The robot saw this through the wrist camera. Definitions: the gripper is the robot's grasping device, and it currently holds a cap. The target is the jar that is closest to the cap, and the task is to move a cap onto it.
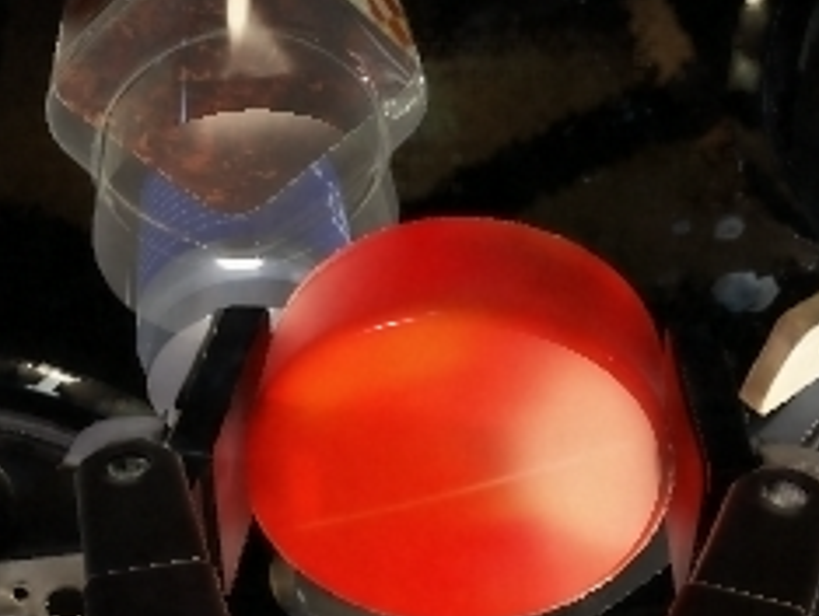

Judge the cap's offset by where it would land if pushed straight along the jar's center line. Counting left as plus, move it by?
28 mm
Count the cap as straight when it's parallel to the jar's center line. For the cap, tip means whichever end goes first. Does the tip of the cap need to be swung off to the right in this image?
No.
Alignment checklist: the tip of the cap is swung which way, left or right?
right
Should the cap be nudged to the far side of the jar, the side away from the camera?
No
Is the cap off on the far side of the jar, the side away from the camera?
Yes
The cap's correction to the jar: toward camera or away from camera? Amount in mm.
Toward camera, 3 mm.
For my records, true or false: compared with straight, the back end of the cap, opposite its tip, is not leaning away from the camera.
True
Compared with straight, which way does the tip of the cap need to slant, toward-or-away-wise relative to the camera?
Toward the camera
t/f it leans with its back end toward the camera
true
